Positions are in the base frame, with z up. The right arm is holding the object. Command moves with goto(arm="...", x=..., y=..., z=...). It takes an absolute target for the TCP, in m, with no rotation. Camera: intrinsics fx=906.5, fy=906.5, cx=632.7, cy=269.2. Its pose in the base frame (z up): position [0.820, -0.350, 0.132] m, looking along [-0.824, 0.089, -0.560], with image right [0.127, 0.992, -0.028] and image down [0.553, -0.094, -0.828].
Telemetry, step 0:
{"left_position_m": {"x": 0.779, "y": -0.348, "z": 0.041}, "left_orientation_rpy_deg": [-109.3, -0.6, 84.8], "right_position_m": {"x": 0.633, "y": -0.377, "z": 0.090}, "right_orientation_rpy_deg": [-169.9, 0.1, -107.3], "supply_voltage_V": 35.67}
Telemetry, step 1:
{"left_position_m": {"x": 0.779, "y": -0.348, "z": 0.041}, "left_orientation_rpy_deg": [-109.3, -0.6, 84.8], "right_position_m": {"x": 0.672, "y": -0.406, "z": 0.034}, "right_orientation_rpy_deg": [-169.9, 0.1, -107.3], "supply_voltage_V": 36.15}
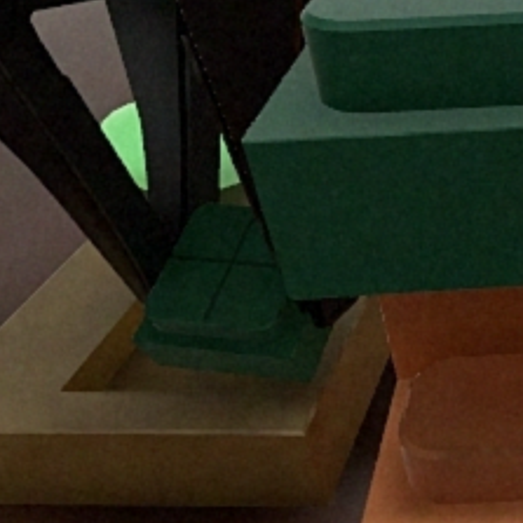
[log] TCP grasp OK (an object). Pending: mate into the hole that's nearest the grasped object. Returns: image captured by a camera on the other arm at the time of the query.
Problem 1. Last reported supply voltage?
36.15 V
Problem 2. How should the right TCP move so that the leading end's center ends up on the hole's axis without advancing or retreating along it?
goto(arm="right", x=0.665, y=-0.424, z=0.034)
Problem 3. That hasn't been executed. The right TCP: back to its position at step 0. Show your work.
Now at {"x": 0.672, "y": -0.406, "z": 0.034}
Move by {"x": -0.039, "y": 0.029, "z": 0.056}
x: 0.672 - 0.039 = 0.633
y: -0.406 + 0.029 = -0.377
z: 0.034 + 0.056 = 0.090
Answer: goto(arm="right", x=0.633, y=-0.377, z=0.090)
